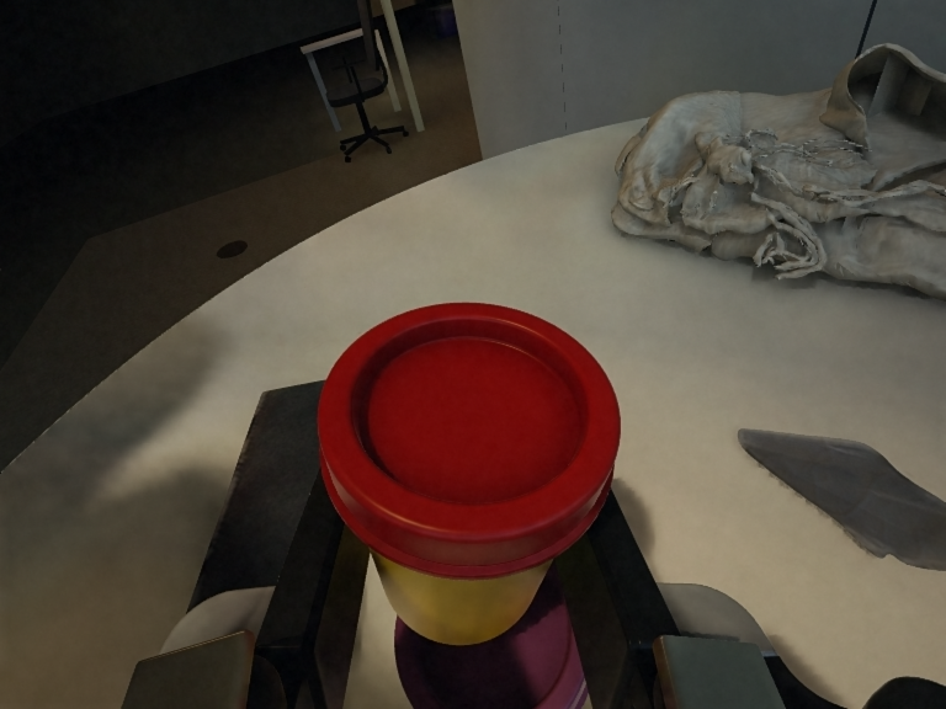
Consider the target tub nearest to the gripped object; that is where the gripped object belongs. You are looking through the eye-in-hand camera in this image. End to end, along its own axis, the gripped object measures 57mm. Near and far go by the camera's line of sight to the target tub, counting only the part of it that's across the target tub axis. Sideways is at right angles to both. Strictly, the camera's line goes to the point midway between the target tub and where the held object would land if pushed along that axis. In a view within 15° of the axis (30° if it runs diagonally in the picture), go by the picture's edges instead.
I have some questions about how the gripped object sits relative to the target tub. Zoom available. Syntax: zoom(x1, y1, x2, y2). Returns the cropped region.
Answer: zoom(230, 149, 790, 709)
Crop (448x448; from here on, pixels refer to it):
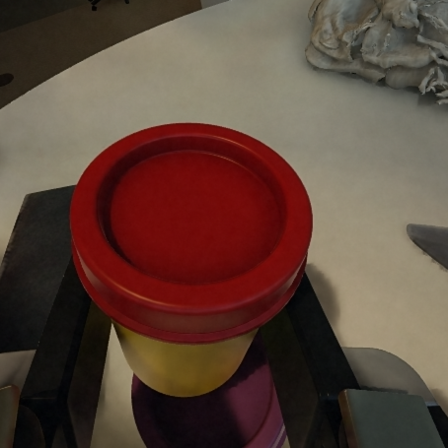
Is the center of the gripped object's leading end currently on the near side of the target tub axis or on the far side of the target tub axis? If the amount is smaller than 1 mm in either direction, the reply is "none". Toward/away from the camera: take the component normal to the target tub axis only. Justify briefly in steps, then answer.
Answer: Lower end at [184, 325], target tub at [206, 377]
Gap along the axis ≈ 16.0 mm
Pushed straight on, it lands at [195, 346]
Its miss has a component of 32.1 px to the far side
Scale that way ≈ 3.39 px/mm
Offset = 32.1 / 3.39 = 9.5 mm
=> far side
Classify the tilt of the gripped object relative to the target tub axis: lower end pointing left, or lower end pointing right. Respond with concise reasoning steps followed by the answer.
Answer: Lower end at [184, 325]
50 mm back along its center line: [191, 218]
If it were straight, that would be at [128, 217]
The difference has a component of 53.7 px right
At about 5.3 px/mm, that's 53.7 / 5.3 = 10.1 mm
Its upper end leans asin(10.1 / 50) = 12° that way, so its lower end points left
=> left
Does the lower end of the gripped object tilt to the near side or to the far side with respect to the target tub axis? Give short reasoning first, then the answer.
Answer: Lower end at [184, 325]
50 mm back along its center line: [191, 218]
If it were straight, that would be at [128, 217]
The difference has a component of 26.2 px to the near side
At about 3.97 px/mm, that's 26.2 / 3.97 = 6.6 mm
Its upper end leans asin(6.6 / 50) = 8° that way, so its lower end points to the far side
=> far side
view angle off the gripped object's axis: 22 degrees
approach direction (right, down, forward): [0.20, 0.71, 0.68]
